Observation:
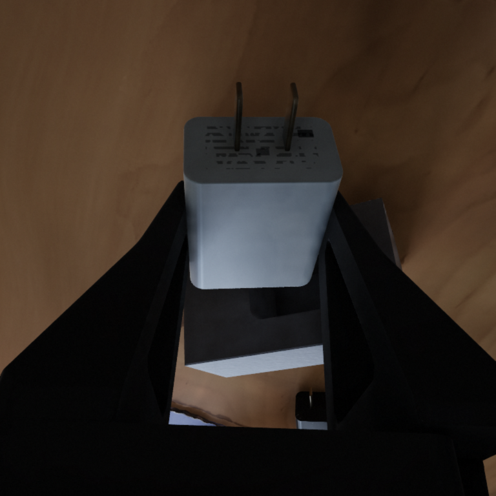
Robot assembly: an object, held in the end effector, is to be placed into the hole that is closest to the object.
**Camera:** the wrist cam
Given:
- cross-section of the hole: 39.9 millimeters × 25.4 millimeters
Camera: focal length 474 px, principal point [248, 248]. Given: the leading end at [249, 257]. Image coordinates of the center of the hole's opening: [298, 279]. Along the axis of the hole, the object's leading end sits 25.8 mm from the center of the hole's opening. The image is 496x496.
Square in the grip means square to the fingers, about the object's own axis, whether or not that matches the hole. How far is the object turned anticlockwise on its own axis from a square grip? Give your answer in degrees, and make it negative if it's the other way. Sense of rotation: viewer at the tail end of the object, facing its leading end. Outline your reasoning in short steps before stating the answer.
Across its leading end, its midline runs from [190, 259] to [307, 256]
Square in the fingers, that would run from [190, 254] to [307, 260]
So it's rolled about 5° anticlockwise
Answer: 5

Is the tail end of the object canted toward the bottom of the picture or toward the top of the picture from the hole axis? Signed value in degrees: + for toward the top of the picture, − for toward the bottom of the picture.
15

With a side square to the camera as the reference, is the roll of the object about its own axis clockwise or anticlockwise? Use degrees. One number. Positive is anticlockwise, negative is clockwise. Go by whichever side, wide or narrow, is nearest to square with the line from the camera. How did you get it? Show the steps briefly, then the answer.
Across its leading end, its midline runs from [190, 259] to [307, 256]
Square to the camera, that would run from [191, 251] to [307, 264]
So it's rolled about 9° anticlockwise
Answer: 9

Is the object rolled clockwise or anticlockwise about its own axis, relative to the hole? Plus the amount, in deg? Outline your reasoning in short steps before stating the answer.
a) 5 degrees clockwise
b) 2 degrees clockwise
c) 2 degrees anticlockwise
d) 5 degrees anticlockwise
Across its leading end, its midline runs from [190, 259] to [307, 256]
Matched to the hole, that would run from [190, 257] to [307, 258]
So it's rolled about 2° anticlockwise
Answer: c

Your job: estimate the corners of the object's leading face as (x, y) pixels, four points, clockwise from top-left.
[190, 230], [302, 228], [312, 287], [190, 290]

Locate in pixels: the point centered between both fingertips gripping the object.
[257, 198]

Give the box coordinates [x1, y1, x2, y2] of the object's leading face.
[190, 228, 312, 290]

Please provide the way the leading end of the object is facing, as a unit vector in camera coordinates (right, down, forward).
[-0.06, 0.60, 0.80]

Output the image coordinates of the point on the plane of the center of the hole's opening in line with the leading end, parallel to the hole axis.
[274, 280]
